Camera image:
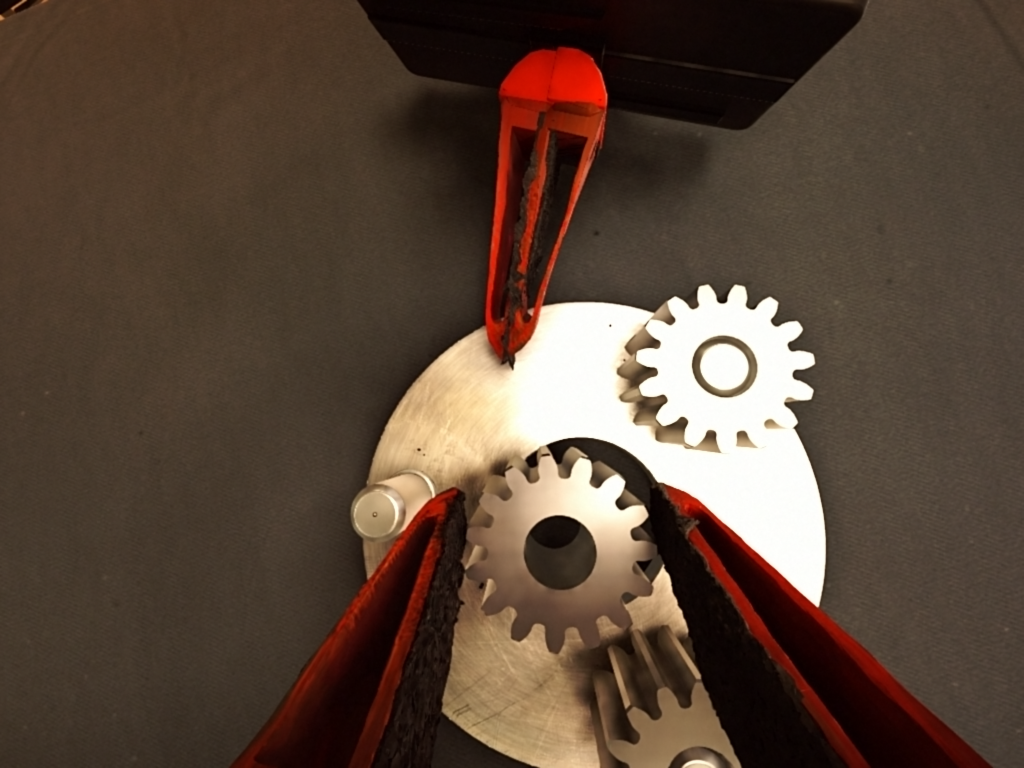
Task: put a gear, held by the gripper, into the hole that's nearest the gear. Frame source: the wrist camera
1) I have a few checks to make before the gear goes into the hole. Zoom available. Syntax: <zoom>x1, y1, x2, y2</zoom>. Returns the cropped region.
<zoom>310, 270, 770, 730</zoom>
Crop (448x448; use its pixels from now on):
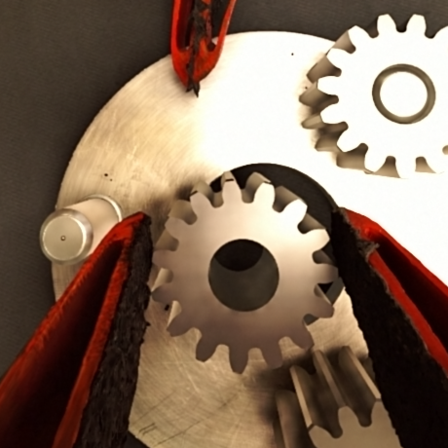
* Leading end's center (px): (237, 243)
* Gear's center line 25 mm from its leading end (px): (243, 274)
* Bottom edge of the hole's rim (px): (267, 333)
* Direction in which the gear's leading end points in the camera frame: [0.05, 0.08, 1.00]
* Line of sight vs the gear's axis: 15°
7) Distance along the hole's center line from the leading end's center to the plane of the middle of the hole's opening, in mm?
Unclear when looking along the axis: about 6 to 20 mm. A side view would help.
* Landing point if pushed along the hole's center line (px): (236, 237)
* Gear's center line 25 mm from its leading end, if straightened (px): (240, 269)
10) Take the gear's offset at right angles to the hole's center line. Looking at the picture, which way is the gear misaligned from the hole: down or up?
Up
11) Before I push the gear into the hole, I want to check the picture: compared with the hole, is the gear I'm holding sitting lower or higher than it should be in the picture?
higher
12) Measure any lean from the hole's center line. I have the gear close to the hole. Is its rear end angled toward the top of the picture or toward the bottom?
Bottom
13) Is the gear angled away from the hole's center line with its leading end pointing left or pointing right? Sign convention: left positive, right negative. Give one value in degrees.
1
